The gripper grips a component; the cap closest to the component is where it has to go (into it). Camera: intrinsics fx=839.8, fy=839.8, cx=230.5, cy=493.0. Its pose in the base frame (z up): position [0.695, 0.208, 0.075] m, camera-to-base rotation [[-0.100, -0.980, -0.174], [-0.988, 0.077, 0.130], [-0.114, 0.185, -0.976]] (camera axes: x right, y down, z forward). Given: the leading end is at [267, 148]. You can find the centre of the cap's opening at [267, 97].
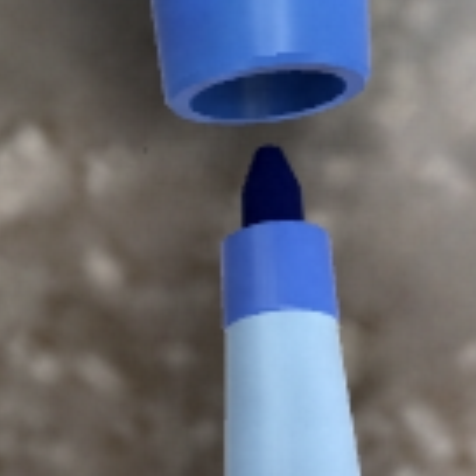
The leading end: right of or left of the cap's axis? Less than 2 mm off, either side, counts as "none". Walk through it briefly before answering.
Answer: Leading end at [267, 148], cap at [267, 97]
Gap along the axis ≈ 3.9 mm
Pushed straight in, it lands at [262, 90]
Its miss has a component of 4.0 px left
Scale that way ≈ 14.12 px/mm
Offset = 4.0 / 14.12 = 0.3 mm
So: none
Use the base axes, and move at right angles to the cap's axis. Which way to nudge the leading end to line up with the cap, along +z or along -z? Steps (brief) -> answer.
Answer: Move right ≈ 0.3 mm, along [0.00, -1.00, -0.05]
Move farther from the camera ≈ 1.8 mm, along [0.00, 0.05, -1.00]
z: 0.3 × -0.05 + 1.8 × -1.0 = -1.8 mm
So: -z
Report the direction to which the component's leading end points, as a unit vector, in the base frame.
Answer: [0.96, 0.00, -0.28]
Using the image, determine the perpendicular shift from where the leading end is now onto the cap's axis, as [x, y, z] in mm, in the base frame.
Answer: [0.0, -0.2, -1.8]
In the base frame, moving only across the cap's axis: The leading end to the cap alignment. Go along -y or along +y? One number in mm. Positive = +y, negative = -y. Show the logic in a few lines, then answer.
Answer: Move right ≈ 0.3 mm, along [0.00, -1.00, -0.05]
Move farther from the camera ≈ 1.8 mm, along [0.00, 0.05, -1.00]
y: 0.3 × -1.0 + 1.8 × 0.05 = -0.2 mm
So: -0.2
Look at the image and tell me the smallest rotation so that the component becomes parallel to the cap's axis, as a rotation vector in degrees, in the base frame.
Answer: [0, -16, 0]
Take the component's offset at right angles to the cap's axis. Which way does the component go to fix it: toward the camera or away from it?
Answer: Away from the camera, 1.8 mm.
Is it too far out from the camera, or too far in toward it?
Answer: Too far in toward the camera, 1.8 mm.
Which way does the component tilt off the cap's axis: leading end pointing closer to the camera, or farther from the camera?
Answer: Farther
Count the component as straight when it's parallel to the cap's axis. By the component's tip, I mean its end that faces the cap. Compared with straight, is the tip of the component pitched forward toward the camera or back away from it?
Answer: The tip is pitched back away from the camera.
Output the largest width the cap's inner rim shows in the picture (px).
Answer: 157 px
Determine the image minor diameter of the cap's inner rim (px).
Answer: 44 px
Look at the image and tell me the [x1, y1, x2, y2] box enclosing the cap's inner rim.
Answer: [190, 70, 346, 119]
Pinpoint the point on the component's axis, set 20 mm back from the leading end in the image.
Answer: [288, 425]
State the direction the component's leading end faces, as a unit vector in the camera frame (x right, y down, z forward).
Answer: [-0.07, -0.99, 0.11]
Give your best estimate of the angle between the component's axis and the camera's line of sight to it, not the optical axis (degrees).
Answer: 62 degrees
